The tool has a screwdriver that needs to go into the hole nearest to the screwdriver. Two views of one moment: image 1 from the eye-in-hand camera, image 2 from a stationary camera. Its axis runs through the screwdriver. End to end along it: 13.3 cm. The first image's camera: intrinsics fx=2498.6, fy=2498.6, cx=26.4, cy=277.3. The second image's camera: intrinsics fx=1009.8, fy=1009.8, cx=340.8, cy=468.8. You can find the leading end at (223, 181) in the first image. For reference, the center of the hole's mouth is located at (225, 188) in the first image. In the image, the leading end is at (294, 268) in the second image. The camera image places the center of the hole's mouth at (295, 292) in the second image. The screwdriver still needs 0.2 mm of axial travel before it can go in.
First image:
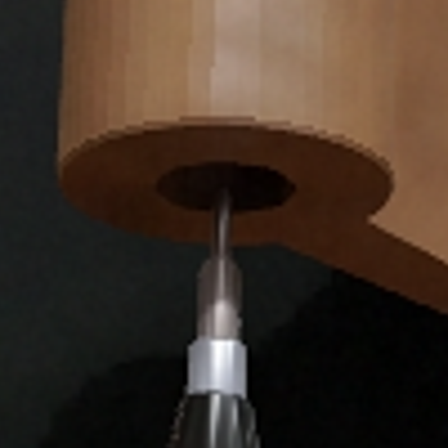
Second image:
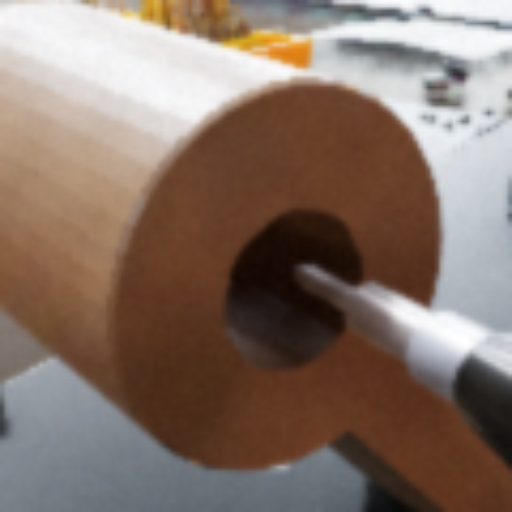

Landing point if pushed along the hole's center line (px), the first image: (223, 180)
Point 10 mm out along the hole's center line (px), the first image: (222, 285)
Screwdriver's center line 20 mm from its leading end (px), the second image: (467, 364)
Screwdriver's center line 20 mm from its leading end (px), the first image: (216, 380)
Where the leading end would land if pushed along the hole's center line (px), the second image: (293, 268)
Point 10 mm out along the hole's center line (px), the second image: (374, 335)
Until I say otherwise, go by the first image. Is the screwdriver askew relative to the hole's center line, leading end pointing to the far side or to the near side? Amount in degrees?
Near side, 1°
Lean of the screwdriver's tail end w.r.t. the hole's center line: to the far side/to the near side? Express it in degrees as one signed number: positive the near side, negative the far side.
-1
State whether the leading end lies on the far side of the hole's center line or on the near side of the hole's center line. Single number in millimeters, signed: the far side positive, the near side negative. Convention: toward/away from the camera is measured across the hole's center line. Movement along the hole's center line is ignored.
-2
